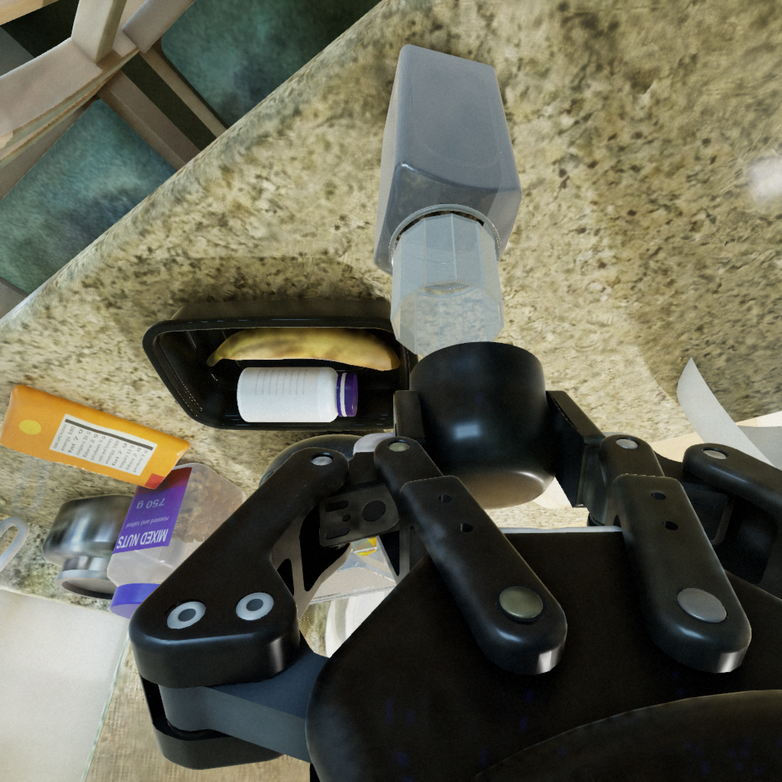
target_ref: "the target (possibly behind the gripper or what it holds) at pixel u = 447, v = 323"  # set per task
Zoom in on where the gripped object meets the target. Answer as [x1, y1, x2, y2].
[310, 250, 620, 560]
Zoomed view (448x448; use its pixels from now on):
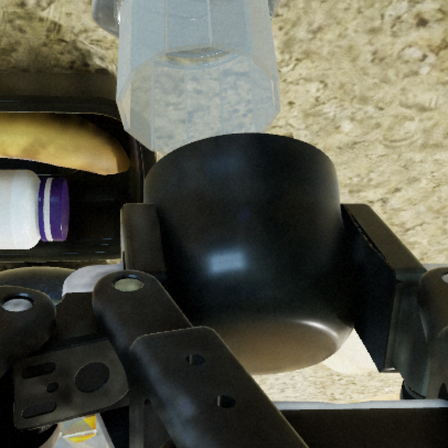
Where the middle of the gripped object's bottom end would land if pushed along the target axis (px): [233, 134]
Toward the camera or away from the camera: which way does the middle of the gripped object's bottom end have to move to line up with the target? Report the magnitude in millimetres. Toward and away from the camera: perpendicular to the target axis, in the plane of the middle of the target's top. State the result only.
Toward, 11.3 mm
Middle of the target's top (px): [198, 106]
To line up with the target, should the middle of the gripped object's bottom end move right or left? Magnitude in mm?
Left, 8.3 mm
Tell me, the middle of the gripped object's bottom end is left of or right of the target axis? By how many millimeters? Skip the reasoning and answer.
Right, 8.3 mm
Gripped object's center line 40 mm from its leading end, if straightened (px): [251, 337]
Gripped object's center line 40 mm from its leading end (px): [250, 346]
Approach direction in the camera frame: [0.03, -0.80, 0.60]
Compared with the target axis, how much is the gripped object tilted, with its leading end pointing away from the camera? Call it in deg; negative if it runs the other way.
-7
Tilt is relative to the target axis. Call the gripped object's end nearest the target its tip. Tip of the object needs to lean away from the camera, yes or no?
Yes
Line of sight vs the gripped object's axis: 59°
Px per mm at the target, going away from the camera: 2.9
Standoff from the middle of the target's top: 17.5 mm
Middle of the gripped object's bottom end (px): [238, 187]
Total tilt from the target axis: 7°
